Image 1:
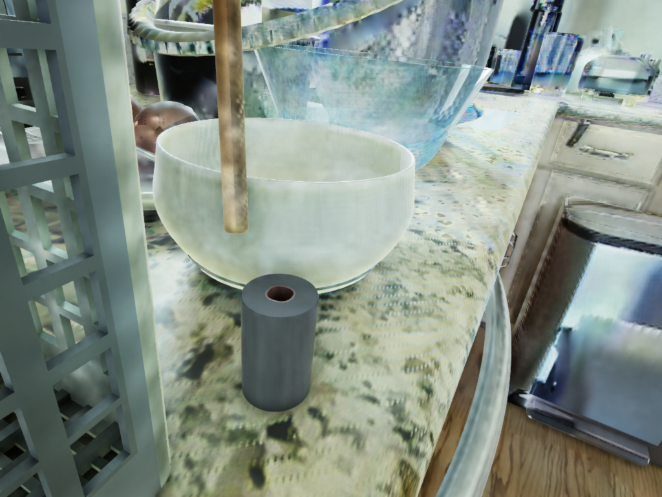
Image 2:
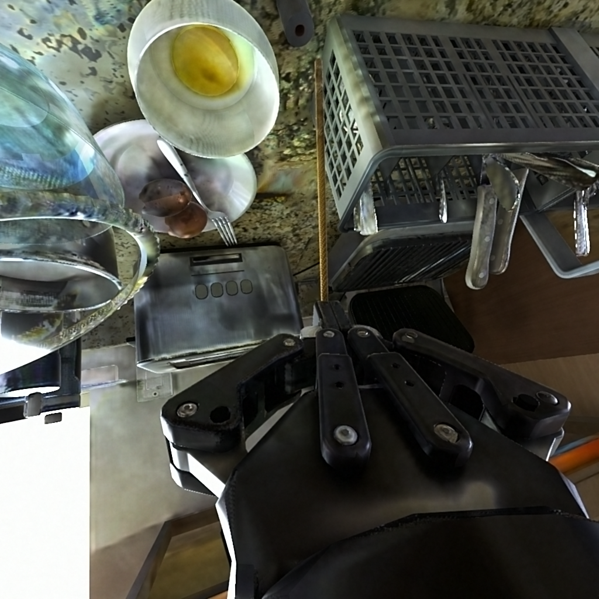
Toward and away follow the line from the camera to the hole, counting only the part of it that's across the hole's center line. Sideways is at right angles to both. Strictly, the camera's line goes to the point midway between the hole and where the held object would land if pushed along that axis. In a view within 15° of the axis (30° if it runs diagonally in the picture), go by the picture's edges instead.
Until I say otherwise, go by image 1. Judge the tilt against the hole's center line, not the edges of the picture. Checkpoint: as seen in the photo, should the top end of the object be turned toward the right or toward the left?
right
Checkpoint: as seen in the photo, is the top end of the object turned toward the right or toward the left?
left
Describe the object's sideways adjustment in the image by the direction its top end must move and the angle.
Right, 2°
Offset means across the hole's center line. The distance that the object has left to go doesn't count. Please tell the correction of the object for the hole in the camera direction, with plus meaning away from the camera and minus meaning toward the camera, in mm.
+5.3 mm
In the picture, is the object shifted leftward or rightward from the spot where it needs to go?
It's shifted leftward.
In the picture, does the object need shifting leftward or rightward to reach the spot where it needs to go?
It needs shifting rightward.
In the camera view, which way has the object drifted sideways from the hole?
To the left
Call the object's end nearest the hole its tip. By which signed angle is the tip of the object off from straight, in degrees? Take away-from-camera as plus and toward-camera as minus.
-13°
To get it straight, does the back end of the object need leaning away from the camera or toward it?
Toward the camera
